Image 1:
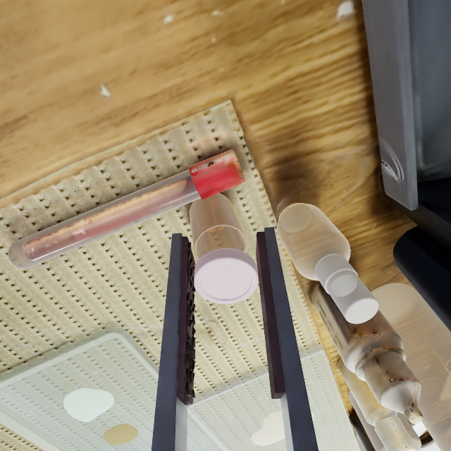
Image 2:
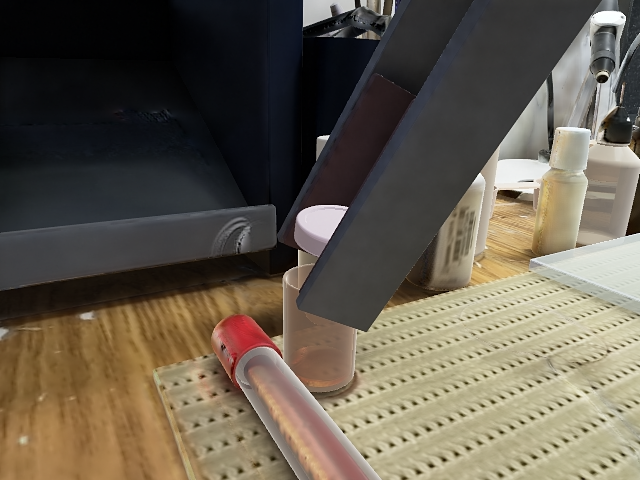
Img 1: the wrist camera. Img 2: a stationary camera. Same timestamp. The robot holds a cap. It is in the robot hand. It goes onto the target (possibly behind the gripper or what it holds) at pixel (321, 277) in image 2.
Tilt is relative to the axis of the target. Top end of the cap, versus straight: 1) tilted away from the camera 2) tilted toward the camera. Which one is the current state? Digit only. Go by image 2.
2

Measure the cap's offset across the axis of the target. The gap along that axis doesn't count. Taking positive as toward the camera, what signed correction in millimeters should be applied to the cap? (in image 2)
+0.9 mm

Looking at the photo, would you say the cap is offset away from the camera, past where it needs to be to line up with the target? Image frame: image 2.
Yes

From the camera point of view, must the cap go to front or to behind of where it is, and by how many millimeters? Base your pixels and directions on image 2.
To front, 0.9 mm

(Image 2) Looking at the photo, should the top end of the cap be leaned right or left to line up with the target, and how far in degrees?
Left, 6°

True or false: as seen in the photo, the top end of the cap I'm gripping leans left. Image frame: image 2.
False

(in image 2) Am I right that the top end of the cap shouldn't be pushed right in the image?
Yes

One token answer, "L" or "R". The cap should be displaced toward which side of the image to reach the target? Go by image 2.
L
